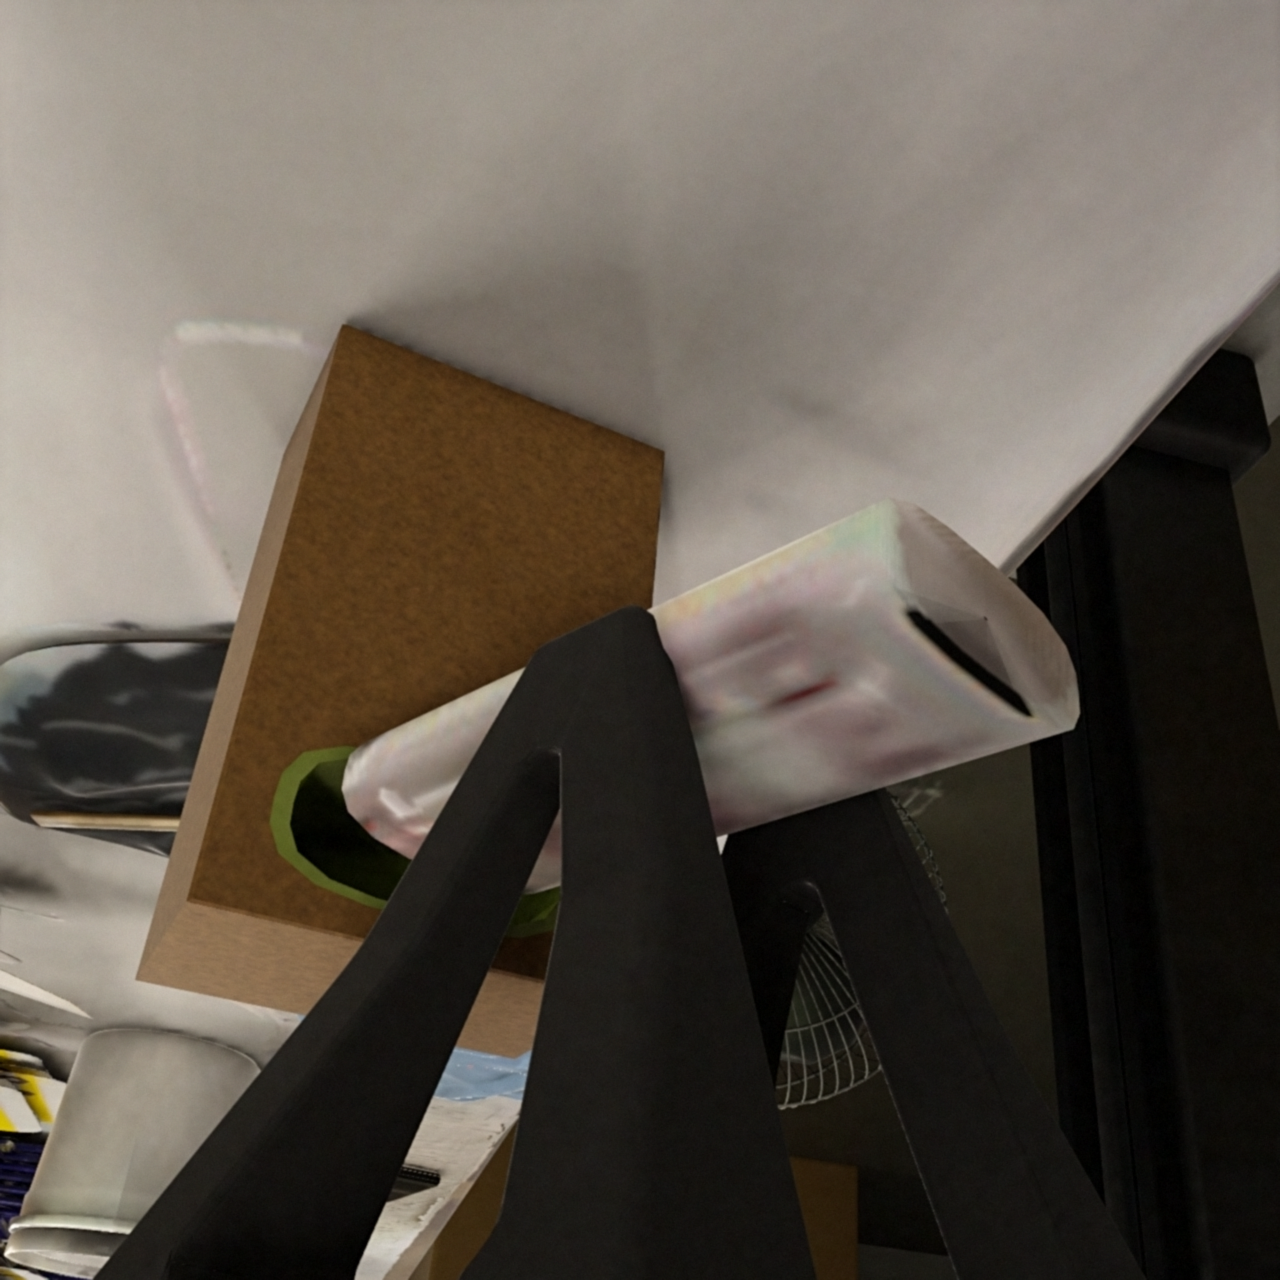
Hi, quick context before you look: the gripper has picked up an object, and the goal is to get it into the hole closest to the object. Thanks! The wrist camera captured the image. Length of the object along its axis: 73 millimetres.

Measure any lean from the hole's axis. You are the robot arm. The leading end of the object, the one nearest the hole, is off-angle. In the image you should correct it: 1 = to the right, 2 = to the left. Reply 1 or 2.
1
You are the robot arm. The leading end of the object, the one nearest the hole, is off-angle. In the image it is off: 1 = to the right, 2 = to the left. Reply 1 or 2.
2
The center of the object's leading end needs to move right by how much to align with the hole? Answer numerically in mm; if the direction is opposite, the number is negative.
0.4
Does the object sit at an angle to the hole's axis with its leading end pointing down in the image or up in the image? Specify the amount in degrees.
2° up
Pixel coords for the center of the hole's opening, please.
(433, 841)
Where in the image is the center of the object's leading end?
(451, 820)
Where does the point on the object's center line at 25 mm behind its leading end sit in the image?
(596, 765)
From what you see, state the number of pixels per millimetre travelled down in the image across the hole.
7.6
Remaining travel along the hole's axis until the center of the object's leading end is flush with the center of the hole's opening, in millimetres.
7.3 mm
